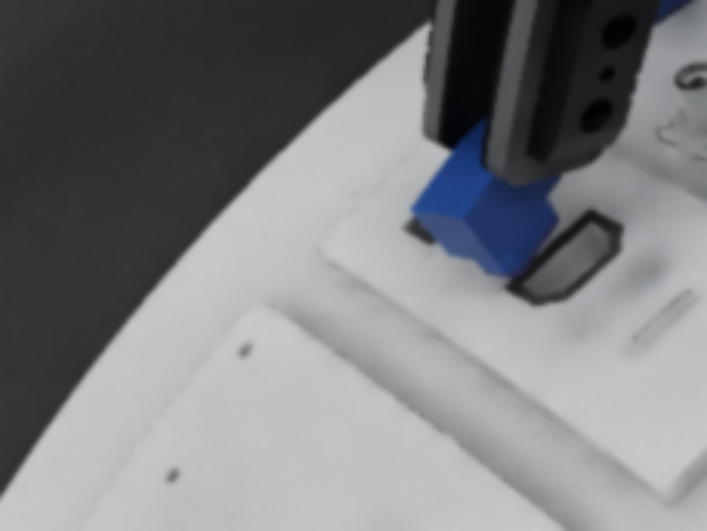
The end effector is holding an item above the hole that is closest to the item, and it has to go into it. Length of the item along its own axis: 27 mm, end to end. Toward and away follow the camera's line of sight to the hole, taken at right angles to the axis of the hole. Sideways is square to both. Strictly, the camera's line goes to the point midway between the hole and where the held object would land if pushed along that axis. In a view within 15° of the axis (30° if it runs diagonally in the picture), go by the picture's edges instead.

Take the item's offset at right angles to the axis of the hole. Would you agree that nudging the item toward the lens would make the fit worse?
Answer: No

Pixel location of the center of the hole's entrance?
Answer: (569, 260)

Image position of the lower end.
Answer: (525, 242)

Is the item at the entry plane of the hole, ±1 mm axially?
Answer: no

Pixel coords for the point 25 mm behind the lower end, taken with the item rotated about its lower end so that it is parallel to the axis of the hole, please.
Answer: (475, 167)

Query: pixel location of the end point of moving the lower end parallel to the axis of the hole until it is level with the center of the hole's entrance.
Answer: (540, 264)
